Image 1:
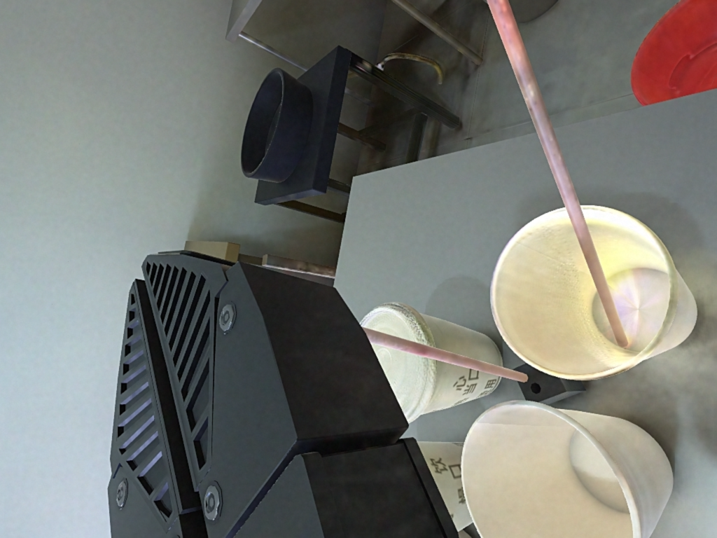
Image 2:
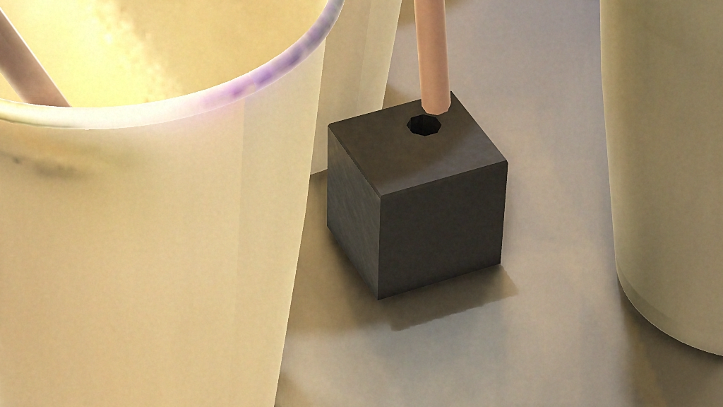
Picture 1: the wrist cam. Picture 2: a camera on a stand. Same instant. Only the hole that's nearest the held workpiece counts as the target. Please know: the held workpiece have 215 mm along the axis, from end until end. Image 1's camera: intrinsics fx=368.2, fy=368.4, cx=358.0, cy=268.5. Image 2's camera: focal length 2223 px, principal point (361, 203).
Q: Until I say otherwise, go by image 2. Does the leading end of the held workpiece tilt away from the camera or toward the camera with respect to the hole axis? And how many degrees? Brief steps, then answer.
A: If it were straight, the held workpiece would be seen about 52° from end-on
It's seen about 45° from end-on
Its tail end leans 52 - 45 = 7° toward the camera, so its leading end points away from the camera
So: away, 7 deg
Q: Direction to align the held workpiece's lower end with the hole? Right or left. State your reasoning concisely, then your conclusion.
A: Leading end at (436, 105), hole at (424, 125)
Gap along the axis ≈ 10.0 mm
Pushed straight in, it lands at (434, 145)
Its miss has a component of 11.3 px right
Scale that way ≈ 4.97 px/mm
Offset = 11.3 / 4.97 = 2.3 mm
So: left
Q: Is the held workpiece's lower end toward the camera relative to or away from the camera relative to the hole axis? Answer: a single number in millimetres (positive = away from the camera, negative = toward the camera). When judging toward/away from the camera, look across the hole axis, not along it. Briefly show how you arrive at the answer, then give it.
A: Image 2: leading end at (436, 105), hole at (424, 125)
Image 1: leading end at (524, 377), hole at (535, 388)
Let g be the gap along the axis, d the offset away from image 2's camera, and s the offset to the right in image 2
s ≈ 2.3 mm
In image 2 it looks 3.9 mm out along the axis: 0.79 g + 0.62 d = 3.9
In image 1 it looks -6.7 mm across the axis (down is positive): 0.98 d - 0.18 s = -6.7
Solving: g = 10.0 mm, d = -6.4 mm
So: -6.4
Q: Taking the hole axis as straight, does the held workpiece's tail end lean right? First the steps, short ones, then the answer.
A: Leading end at (436, 105)
20 mm back along its center line: (431, 32)
If it were straight, that would be at (440, 22)
The difference has a component of 8.5 px left
At about 5.23 px/mm, that's 8.5 / 5.23 = 1.6 mm
Its tail end leans asin(1.6 / 20) = 5° that way, so its leading end points right
So: no
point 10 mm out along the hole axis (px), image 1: (527, 388)
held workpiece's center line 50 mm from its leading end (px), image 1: (483, 366)
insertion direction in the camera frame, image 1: [0.80, 0.16, 0.57]
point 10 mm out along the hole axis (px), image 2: (425, 85)
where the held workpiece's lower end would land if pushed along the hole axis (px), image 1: (532, 377)
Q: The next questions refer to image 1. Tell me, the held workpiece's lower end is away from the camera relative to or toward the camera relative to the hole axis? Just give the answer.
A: away
